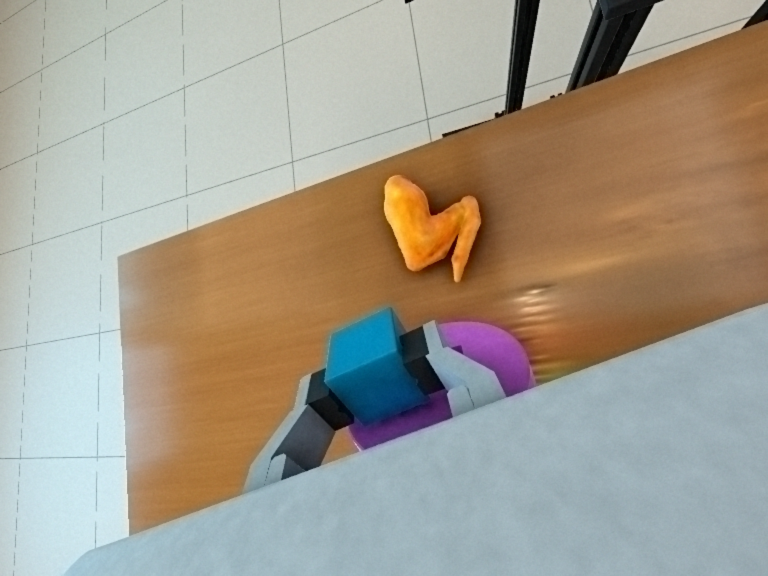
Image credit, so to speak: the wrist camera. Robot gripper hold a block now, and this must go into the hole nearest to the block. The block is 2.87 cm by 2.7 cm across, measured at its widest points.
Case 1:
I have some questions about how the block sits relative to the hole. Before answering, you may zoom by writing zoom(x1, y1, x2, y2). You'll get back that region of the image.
zoom(250, 250, 520, 520)
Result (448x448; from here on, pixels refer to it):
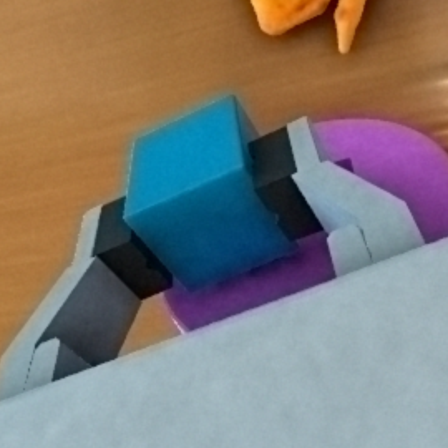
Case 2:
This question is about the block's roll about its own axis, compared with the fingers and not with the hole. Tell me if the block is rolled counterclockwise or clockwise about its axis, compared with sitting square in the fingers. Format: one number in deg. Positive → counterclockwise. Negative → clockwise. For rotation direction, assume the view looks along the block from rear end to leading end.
1.1
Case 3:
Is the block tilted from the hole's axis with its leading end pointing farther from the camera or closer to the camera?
farther
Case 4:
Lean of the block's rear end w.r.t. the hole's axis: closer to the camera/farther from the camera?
closer
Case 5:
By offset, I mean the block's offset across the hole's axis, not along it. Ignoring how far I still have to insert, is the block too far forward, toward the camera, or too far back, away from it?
It's too far forward.
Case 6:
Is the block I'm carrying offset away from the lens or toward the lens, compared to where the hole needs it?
It's offset toward the lens.
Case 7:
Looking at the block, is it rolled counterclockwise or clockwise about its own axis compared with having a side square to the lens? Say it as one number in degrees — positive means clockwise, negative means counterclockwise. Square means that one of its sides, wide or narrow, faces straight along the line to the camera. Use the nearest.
21.9
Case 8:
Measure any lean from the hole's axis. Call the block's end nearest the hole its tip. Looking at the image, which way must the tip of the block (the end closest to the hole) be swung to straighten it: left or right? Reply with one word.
left
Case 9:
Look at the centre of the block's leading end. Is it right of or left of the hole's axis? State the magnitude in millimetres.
left, 16 mm
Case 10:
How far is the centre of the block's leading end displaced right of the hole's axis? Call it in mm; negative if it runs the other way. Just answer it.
-16
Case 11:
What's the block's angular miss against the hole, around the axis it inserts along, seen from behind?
5.9 degrees counterclockwise
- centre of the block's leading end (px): (238, 228)
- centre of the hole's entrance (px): (297, 209)
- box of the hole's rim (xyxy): [236, 157, 368, 270]
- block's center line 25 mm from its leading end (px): (189, 161)
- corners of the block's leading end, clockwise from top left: (188, 210), (282, 169), (301, 250), (189, 295)
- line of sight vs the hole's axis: 52.3°
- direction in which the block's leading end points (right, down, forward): [0.46, 0.76, 0.46]
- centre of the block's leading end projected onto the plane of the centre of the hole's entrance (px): (246, 243)
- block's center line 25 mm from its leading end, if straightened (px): (196, 149)
